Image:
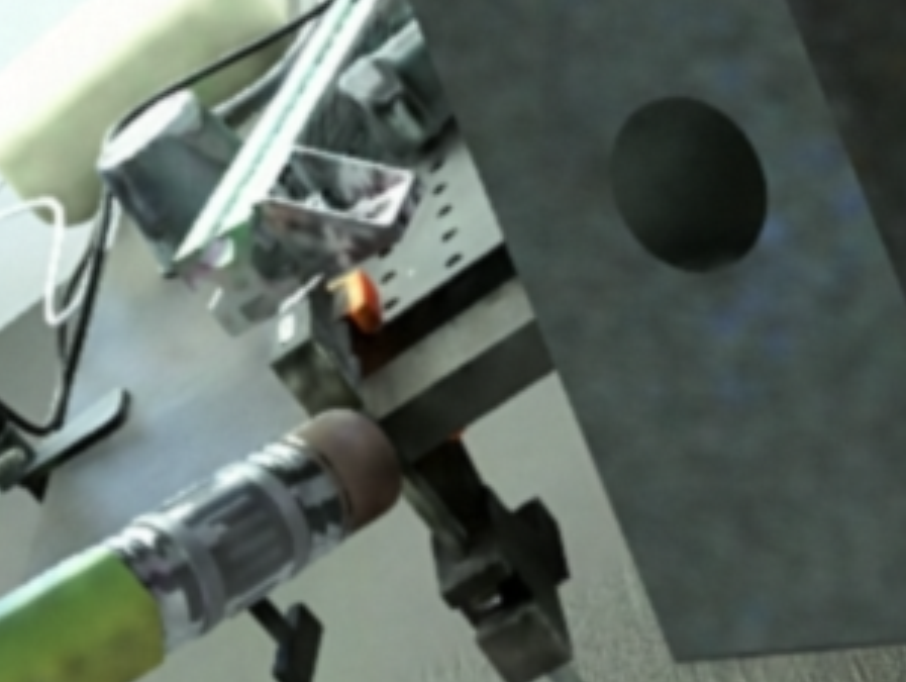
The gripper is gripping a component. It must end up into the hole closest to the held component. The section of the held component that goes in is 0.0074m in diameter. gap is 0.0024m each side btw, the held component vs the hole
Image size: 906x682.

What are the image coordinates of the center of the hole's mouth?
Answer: [686, 185]
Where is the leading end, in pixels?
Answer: [362, 458]
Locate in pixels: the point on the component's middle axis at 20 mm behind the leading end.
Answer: [111, 613]
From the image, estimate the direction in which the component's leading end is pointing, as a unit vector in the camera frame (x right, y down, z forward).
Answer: [0.78, -0.40, 0.48]
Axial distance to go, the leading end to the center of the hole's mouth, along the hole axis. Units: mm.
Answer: 34.5 mm
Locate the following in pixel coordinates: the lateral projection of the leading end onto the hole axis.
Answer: [315, 352]
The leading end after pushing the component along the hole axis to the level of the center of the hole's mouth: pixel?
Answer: [727, 279]
